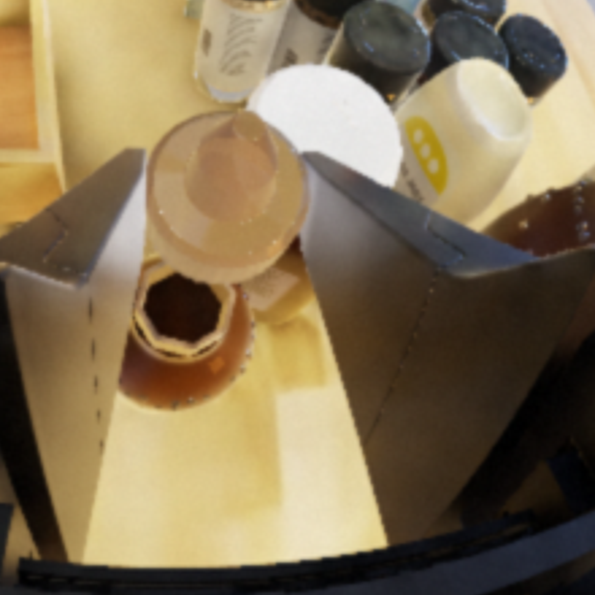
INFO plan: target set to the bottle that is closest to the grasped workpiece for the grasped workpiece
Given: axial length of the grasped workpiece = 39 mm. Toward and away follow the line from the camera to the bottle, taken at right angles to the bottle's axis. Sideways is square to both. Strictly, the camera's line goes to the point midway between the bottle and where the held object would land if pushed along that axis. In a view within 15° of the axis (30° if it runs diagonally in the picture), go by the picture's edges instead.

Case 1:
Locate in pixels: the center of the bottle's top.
x=186, y=300
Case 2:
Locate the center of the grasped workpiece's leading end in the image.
x=218, y=211
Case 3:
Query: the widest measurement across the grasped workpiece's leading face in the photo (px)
150
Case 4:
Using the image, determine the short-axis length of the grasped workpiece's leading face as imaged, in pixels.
141
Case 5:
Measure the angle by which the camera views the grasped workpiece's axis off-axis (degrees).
19
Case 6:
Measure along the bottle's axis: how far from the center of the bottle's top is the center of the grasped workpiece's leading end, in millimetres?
Hard to tell from nearly end-on: roughly 21 to 35 mm. A side view would settle it.
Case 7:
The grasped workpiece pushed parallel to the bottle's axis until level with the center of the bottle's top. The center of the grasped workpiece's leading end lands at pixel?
x=200, y=257
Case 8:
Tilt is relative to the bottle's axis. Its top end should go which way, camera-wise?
Away from the camera.
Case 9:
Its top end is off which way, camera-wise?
Toward the camera.
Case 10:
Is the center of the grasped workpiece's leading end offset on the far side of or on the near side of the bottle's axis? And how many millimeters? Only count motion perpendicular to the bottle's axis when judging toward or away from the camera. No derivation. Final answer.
11.8 mm to the far side
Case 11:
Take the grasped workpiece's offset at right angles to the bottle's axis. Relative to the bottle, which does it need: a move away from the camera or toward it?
toward
